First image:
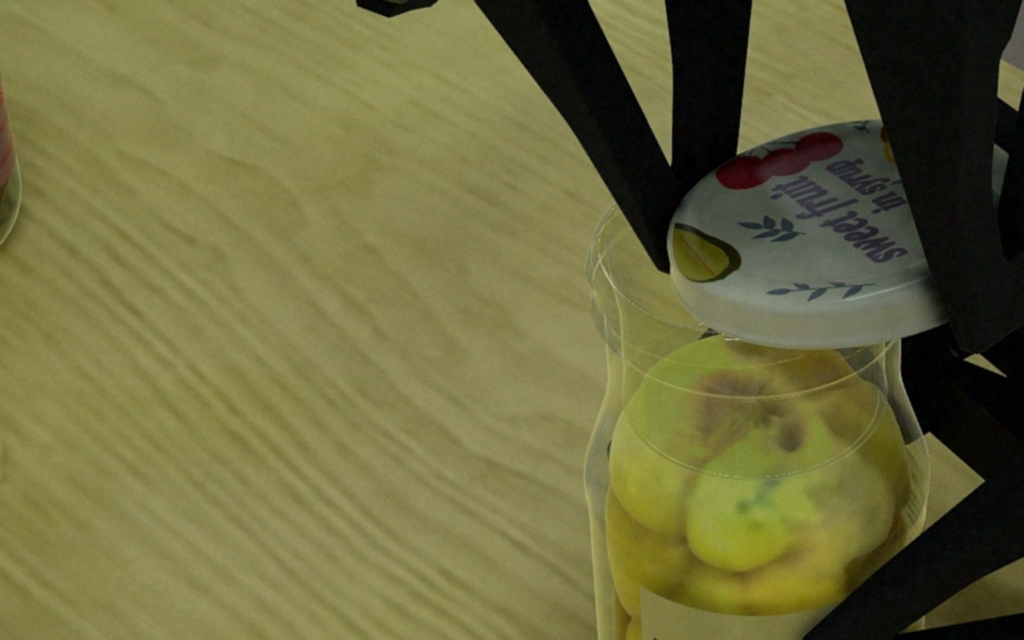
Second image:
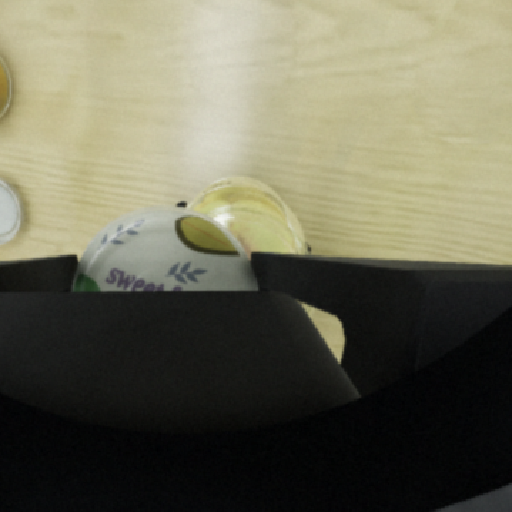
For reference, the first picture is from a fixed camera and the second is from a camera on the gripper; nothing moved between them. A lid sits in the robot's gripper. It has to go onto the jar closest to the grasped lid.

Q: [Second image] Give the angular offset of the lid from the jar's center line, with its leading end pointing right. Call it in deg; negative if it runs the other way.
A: -9.6
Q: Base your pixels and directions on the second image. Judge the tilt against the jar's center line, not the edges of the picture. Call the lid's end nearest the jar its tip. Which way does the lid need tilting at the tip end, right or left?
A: Right
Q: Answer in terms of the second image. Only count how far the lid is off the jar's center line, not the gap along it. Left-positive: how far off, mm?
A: 21.6 mm
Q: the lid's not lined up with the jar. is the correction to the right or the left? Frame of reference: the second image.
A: to the right
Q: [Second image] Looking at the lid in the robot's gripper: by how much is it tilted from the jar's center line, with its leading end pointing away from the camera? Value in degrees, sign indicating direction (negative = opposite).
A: 2.6
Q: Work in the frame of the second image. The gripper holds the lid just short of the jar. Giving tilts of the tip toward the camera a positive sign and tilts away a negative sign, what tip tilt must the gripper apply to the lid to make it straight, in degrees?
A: +2.6°
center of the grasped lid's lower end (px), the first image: (852,250)
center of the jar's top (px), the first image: (750,240)
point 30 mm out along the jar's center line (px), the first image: (747,91)
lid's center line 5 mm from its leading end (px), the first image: (847,223)
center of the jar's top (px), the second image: (231,292)
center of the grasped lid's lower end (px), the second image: (163,294)
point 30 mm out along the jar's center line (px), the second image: (229,335)
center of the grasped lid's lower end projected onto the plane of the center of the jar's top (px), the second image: (167,285)
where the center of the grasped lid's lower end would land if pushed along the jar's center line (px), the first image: (852,290)
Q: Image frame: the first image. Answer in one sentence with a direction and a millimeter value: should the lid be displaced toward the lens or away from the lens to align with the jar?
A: It should be displaced 14.2 mm away from the lens.
